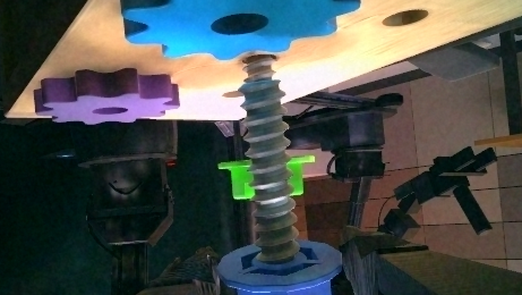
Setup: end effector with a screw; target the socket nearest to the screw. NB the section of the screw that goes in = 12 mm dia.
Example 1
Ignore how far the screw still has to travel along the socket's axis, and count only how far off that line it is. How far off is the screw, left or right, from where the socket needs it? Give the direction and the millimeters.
3.2 mm right

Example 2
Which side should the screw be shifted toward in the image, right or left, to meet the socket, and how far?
Left, 3.2 mm

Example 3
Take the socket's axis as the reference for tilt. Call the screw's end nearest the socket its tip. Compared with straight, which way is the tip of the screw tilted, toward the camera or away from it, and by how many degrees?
Toward the camera, 14°

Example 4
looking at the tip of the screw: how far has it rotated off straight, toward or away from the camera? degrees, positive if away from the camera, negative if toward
-14°

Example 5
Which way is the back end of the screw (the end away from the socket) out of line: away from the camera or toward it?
Away from the camera

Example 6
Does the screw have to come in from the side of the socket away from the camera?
Yes

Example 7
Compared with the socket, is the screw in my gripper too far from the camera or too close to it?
It's too far from the camera.
